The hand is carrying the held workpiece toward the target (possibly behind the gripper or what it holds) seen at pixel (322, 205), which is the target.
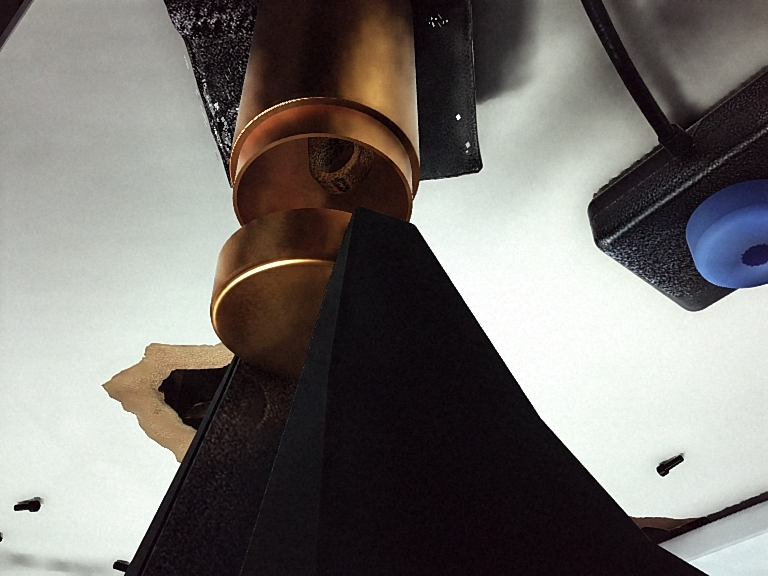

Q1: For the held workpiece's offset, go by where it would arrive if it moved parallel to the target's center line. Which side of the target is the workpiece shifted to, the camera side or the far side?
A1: The far side, 6.6 mm.

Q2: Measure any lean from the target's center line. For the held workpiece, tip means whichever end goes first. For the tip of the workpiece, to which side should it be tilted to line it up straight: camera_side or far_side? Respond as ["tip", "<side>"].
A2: ["tip", "far_side"]

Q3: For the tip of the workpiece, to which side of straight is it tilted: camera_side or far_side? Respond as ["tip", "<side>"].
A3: ["tip", "camera_side"]

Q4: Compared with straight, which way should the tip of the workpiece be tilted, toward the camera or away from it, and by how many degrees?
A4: Away from the camera, 4°
